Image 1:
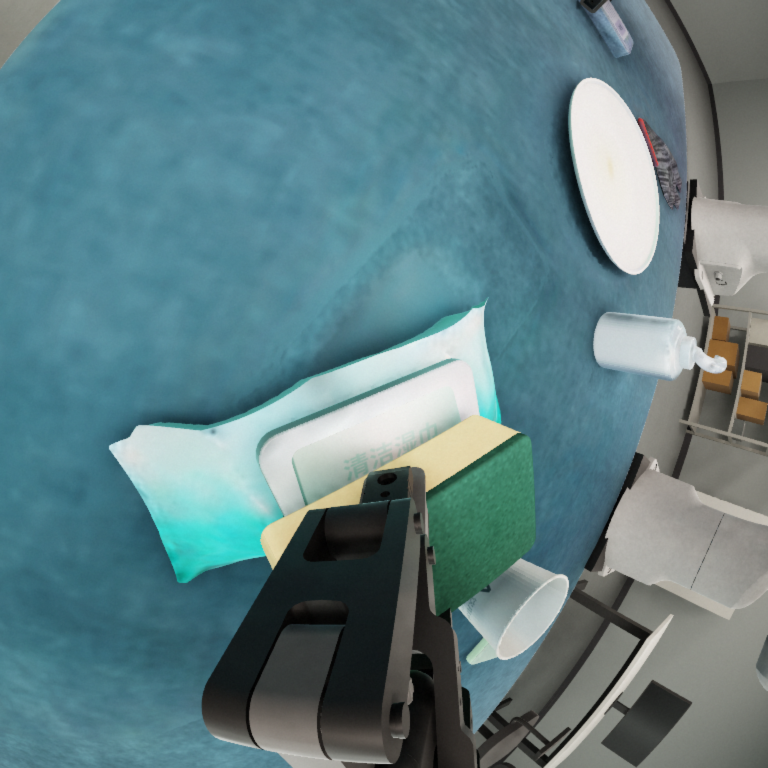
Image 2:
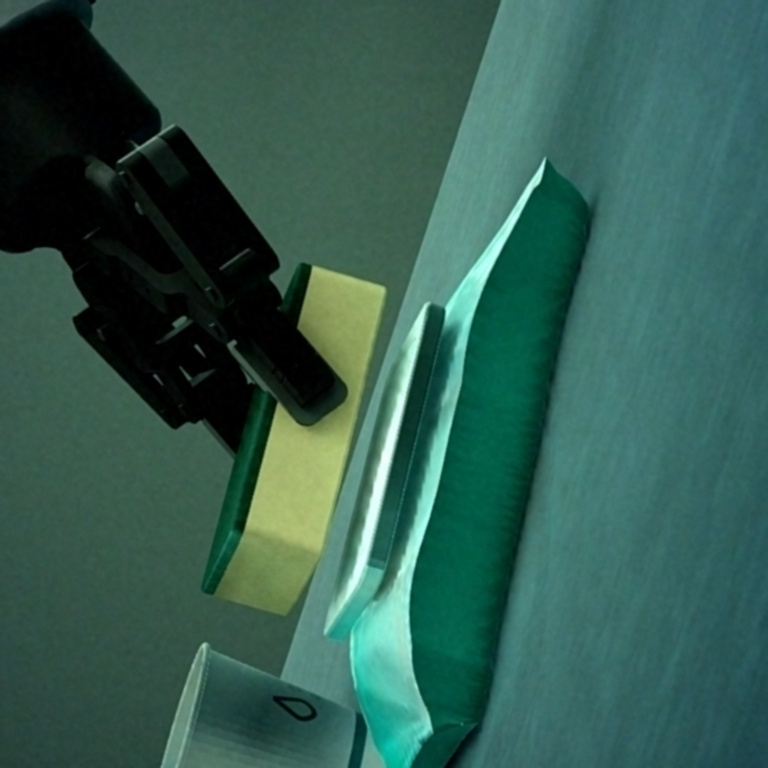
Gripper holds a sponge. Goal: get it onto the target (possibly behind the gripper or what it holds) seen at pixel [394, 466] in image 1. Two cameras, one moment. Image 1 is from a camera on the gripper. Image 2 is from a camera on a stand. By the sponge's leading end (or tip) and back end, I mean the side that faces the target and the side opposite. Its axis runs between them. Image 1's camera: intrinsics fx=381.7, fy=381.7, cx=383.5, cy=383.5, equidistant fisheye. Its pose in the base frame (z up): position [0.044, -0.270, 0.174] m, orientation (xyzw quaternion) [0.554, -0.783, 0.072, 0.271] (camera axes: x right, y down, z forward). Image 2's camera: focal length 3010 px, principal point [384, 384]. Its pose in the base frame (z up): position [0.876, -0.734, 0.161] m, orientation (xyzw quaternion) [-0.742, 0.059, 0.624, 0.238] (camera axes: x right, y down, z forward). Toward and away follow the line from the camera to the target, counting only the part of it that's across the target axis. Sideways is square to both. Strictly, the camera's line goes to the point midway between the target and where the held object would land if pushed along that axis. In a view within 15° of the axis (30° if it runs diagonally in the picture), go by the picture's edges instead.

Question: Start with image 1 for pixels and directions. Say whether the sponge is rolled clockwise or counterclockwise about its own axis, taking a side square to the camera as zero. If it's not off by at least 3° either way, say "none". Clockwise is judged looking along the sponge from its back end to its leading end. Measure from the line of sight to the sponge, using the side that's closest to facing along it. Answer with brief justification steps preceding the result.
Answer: Across its leading end, its midline runs from [287, 588] to [486, 469]
Square to the camera, that would run from [313, 611] to [475, 438]
So it's rolled about 22° clockwise
So: clockwise
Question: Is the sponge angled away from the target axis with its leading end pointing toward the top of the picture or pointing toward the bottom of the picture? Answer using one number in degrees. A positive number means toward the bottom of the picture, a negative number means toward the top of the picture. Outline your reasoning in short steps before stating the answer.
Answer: Leading end at [396, 527]
30 mm back along its center line: [439, 564]
If it were straight, that would be at [439, 564]
The difference has a component of 0.3 px toward the bottom of the picture
At about 2.66 px/mm, that's 0.3 / 2.66 = 0.1 mm
Its back end leans asin(0.1 / 30) = 0° that way
So: 0
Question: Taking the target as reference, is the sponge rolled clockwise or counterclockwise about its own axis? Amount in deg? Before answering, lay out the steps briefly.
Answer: Across its leading end, its midline runs from [287, 588] to [486, 469]
Matched to the target, that would run from [285, 585] to [486, 472]
So it's rolled about 2° counterclockwise
So: counterclockwise, 2°
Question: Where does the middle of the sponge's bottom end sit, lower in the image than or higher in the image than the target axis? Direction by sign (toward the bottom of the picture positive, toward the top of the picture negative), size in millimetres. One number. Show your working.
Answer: Leading end at [396, 527], target at [394, 466]
Gap along the axis ≈ 11.0 mm
Pushed straight on, it lands at [383, 515]
Its miss has a component of 45.3 px toward the bottom of the picture
Scale that way ≈ 2.26 px/mm
Offset = 45.3 / 2.26 = 20.0 mm
So: 20.0
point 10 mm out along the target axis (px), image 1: [407, 475]
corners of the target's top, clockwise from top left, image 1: [252, 446], [472, 352], [488, 475], [312, 578]
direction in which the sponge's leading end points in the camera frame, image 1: [-0.50, -0.19, 0.84]
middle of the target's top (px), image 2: [374, 469]
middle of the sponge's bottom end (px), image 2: [338, 452]
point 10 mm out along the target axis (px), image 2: [345, 461]
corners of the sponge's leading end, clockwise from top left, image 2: [391, 280], [322, 559], [285, 622], [352, 355]
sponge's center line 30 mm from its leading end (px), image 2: [254, 427]
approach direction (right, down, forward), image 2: [0.95, 0.28, 0.11]
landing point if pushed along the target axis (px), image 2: [368, 461]
